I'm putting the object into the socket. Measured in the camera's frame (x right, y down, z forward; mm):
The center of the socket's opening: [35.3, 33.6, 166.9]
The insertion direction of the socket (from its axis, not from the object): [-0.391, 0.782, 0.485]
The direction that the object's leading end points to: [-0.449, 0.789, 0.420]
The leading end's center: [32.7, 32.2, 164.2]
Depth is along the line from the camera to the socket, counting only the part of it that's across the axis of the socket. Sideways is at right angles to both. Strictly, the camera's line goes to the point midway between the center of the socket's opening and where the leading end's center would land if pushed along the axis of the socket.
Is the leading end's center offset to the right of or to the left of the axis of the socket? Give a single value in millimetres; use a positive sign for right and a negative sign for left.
-2
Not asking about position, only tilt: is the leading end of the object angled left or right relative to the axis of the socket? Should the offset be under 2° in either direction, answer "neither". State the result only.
neither
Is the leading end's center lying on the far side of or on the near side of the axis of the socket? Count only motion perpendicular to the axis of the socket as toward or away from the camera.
Near side
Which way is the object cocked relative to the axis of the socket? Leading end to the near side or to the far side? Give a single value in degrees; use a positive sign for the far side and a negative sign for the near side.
-5
